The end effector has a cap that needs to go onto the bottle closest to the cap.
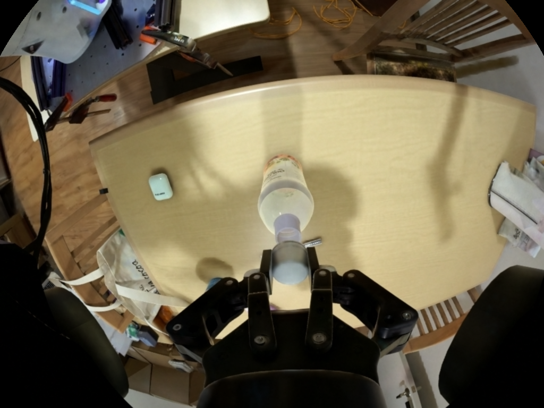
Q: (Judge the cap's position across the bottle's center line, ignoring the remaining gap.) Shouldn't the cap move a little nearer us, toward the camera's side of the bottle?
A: Yes
